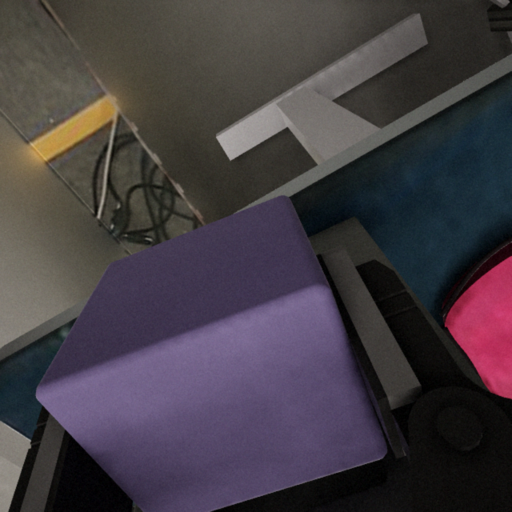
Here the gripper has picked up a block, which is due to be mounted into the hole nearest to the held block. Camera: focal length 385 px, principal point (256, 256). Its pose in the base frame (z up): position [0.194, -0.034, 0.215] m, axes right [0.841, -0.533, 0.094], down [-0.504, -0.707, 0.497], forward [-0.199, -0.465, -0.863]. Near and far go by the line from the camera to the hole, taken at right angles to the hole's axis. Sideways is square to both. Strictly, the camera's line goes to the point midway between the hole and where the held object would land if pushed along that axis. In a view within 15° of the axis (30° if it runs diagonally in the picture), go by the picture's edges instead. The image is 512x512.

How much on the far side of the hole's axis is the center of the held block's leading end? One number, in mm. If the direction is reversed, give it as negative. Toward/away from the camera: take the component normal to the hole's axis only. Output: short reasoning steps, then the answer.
Leading end at (261, 409), hole at (268, 430)
Gap along the axis ≈ 16.3 mm
Pushed straight in, it lands at (285, 442)
Its miss has a component of 20.2 px toward the camera
Scale that way ≈ 2.87 px/mm
Offset = 20.2 / 2.87 = 7.0 mm
Answer: -7.0
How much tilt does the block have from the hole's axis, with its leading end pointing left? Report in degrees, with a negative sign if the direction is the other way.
+5
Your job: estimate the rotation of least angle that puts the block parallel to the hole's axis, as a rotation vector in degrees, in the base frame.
[3, 0, 4]
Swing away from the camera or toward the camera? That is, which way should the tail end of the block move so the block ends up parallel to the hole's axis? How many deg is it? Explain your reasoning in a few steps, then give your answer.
If it were straight, the block would be seen about 42° from end-on
It's seen about 44° from end-on
Its tail end leans 44 - 42 = 2° away from the camera, so its leading end points toward the camera
Answer: Toward, 2 degrees
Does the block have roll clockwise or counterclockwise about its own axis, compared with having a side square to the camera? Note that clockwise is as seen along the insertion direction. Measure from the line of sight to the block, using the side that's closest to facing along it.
Clockwise
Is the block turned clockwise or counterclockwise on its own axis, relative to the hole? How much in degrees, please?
0 degrees
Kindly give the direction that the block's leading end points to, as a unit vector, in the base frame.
[-0.19, -0.98, 0.06]
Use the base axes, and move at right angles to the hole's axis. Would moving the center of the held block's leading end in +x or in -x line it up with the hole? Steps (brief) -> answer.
Move right ≈ -2.0 mm, along [0.90, -0.11, -0.42]
Move away from the camera ≈ 7.1 mm, along [-0.42, 0.05, -0.91]
x: -2.0 × 0.9 + 7.1 × -0.42 = -4.8 mm
Answer: -x
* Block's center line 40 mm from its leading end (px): (196, 292)
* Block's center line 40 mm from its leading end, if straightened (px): (182, 304)
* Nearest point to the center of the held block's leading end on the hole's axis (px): (244, 399)
